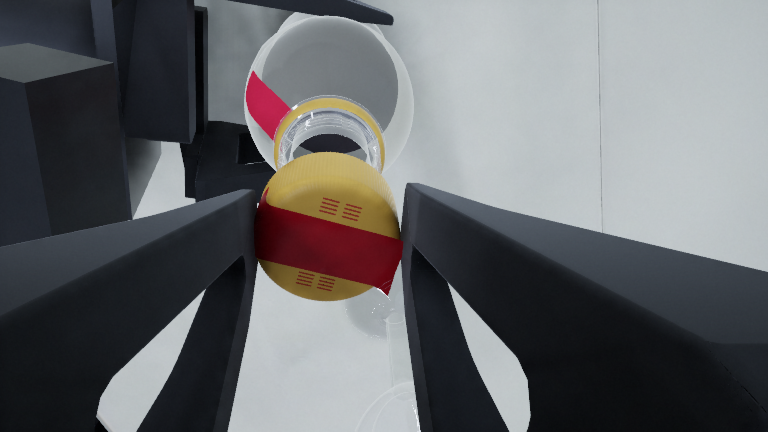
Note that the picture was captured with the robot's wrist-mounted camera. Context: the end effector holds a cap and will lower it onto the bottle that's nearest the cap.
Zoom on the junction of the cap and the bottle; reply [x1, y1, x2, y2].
[200, 50, 450, 300]
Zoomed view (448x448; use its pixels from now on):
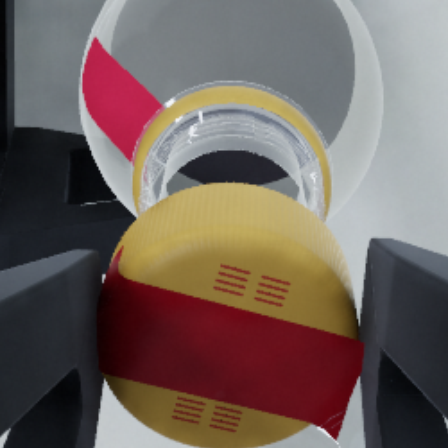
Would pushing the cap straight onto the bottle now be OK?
Yes. It's lined up and straight, so slide it straight on.
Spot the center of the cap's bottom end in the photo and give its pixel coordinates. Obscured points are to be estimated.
x=230, y=296
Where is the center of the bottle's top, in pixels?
x=232, y=223
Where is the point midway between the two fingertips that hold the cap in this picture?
x=233, y=299
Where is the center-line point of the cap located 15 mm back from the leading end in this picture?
x=228, y=363
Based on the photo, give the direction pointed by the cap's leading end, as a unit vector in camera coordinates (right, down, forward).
[-0.08, -0.48, 0.87]
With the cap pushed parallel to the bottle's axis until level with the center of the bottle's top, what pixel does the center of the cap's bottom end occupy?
x=233, y=225
